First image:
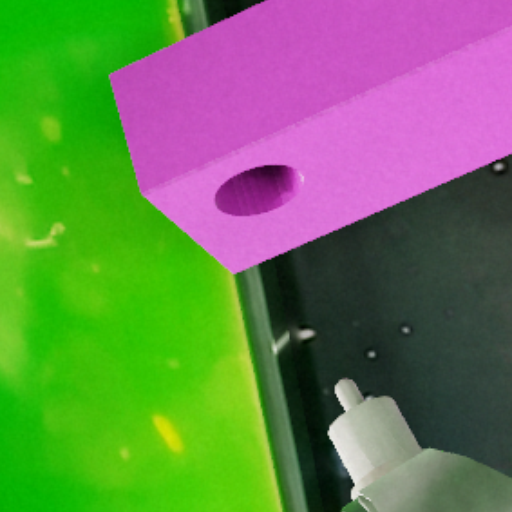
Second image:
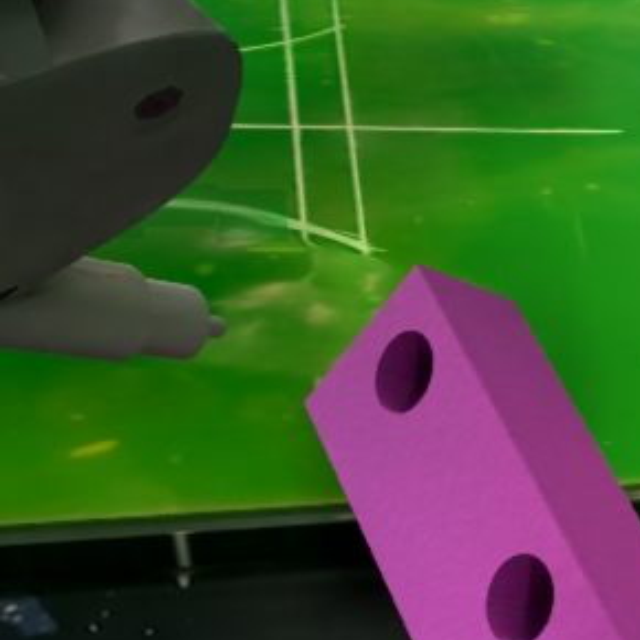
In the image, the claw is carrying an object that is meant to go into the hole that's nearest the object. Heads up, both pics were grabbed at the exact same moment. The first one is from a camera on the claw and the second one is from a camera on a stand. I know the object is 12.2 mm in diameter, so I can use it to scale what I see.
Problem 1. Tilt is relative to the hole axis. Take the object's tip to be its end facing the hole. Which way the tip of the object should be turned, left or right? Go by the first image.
It should be turned to the right.

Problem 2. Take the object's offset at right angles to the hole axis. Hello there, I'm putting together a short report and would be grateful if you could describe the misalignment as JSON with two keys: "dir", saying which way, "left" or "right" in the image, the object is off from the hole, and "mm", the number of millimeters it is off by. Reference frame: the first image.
{"dir": "right", "mm": 3.1}

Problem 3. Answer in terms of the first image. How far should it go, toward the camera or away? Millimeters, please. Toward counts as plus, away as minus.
-1.0 mm

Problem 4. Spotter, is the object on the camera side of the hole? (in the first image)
Yes

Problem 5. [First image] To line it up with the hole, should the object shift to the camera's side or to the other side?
the other side
